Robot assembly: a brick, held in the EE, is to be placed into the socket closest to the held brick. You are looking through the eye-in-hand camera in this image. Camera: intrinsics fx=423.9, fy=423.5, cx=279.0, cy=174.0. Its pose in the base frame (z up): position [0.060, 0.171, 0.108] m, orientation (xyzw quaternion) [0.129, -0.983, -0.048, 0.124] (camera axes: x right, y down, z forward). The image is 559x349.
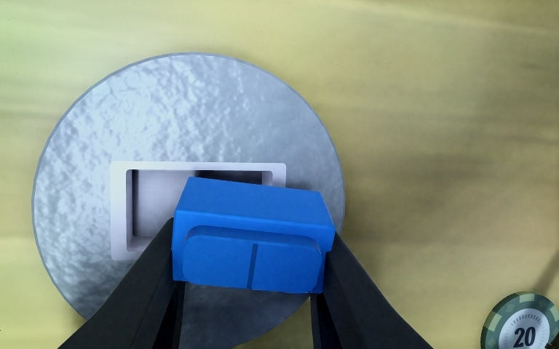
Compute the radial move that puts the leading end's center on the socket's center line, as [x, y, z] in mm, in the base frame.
[10.7, 3.7, 0.0]
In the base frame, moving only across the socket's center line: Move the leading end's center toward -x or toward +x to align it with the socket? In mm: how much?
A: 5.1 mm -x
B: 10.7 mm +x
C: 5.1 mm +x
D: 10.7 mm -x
B
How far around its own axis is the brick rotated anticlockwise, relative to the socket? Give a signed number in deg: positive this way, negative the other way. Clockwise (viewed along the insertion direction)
-5
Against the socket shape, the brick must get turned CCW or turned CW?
CCW
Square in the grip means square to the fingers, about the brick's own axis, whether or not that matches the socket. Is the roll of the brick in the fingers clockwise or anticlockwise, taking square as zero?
Clockwise
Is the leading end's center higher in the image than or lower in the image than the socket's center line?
Higher
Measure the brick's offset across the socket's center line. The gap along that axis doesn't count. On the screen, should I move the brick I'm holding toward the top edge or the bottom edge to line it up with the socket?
bottom
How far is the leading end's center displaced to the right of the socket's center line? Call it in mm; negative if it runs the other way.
11.3
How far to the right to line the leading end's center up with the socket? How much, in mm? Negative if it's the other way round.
-11.3
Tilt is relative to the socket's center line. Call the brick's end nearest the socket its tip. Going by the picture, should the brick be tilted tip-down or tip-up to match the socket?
tip-down
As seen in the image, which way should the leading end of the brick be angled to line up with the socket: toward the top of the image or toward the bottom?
bottom
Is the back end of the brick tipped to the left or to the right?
left
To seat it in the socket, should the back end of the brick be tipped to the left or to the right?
right
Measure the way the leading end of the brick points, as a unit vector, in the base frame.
[-0.10, -0.24, -0.97]
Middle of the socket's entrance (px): (201, 210)
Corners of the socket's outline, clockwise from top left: (125, 169), (272, 170), (270, 247), (126, 251)
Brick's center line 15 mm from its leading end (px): (251, 244)
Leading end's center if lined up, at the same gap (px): (204, 219)
